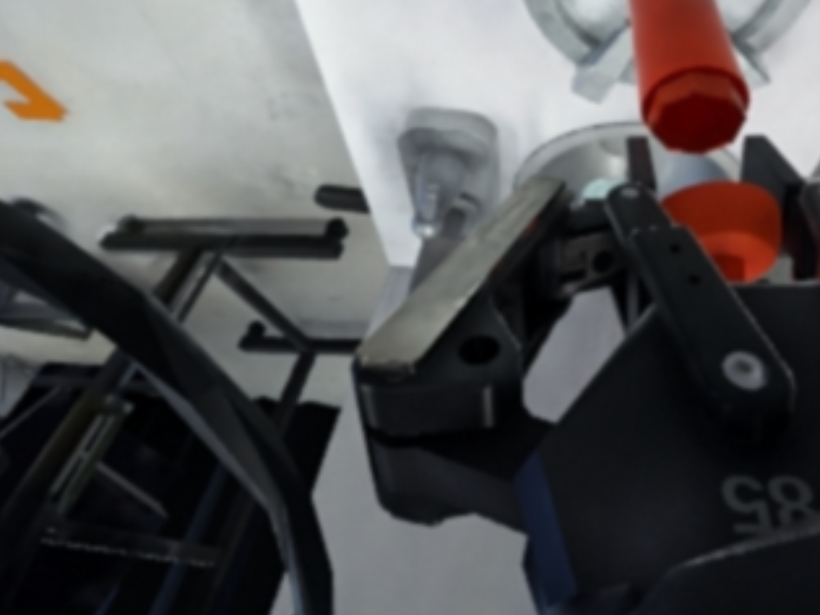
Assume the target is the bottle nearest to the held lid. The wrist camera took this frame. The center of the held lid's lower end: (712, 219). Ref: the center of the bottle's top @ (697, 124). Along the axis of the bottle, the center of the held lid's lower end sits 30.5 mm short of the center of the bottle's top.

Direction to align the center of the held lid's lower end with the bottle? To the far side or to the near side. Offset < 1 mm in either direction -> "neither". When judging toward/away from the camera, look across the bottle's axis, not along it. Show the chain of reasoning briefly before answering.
Leading end at (712, 219), bottle at (697, 124)
Gap along the axis ≈ 30.5 mm
Pushed straight on, it lands at (699, 136)
Its miss has a component of 11.7 px to the far side
Scale that way ≈ 2.16 px/mm
Offset = 11.7 / 2.16 = 5.4 mm
Answer: Near side
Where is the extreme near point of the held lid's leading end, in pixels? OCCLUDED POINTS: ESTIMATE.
(706, 180)
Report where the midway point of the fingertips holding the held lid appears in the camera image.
(692, 161)
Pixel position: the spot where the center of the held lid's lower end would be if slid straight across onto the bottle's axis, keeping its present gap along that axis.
(710, 208)
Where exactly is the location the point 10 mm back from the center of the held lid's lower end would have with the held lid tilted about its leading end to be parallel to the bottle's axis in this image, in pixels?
(717, 253)
